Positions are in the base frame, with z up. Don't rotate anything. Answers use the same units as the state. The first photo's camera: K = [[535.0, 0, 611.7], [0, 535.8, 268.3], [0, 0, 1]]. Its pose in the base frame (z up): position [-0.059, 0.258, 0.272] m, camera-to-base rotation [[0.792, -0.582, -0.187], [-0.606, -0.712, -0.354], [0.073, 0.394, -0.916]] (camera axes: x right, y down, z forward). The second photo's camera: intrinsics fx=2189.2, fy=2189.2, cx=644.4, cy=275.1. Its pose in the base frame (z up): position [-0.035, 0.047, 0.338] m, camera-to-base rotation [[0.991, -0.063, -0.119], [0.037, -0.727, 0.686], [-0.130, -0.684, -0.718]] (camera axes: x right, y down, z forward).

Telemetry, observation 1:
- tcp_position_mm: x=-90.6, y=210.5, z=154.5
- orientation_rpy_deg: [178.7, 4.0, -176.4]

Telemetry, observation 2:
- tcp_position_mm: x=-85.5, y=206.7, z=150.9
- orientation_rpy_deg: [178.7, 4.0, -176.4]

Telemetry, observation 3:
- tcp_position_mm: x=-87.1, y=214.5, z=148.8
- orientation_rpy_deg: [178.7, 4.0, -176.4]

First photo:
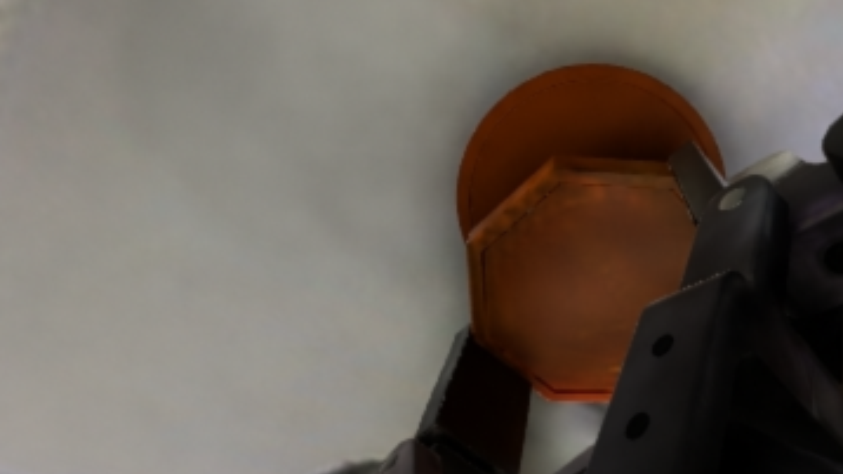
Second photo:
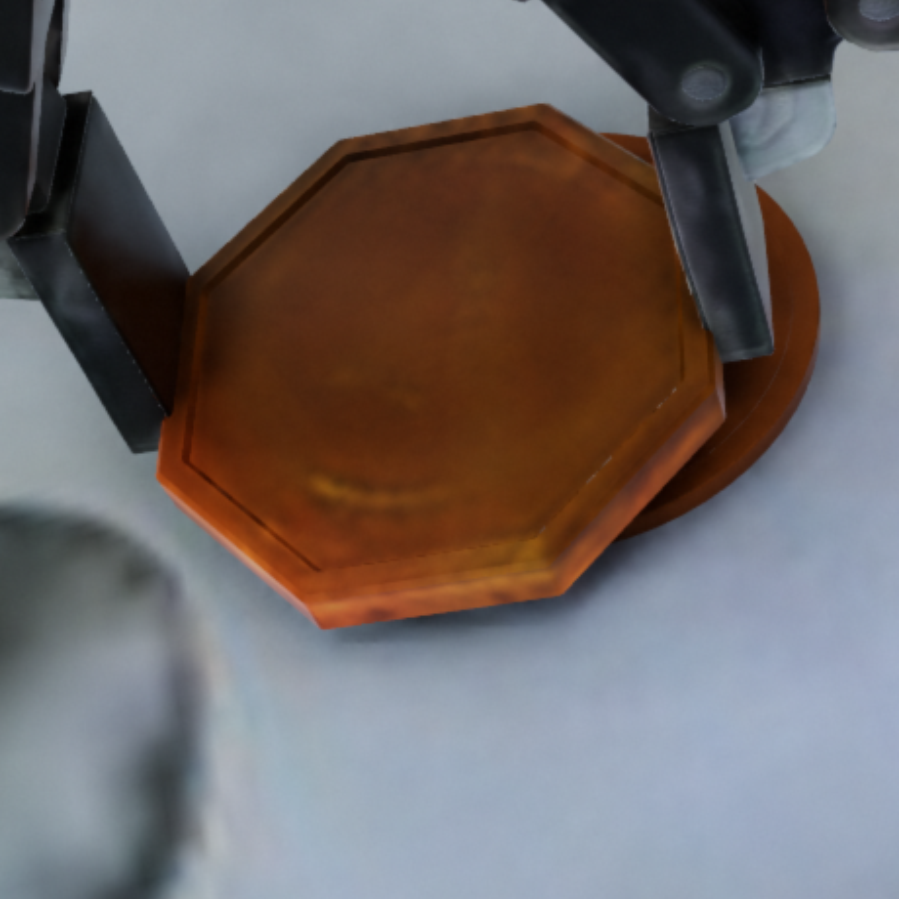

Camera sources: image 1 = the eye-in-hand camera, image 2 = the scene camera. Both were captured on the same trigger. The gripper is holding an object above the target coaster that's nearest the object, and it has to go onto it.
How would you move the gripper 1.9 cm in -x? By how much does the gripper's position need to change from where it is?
x=-19.0, y=0.0, z=0.0
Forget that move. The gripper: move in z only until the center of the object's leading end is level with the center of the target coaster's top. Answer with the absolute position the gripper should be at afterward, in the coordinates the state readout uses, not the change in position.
x=-87.1, y=214.5, z=140.5
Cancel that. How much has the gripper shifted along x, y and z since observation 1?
x=3.5, y=4.0, z=-5.7
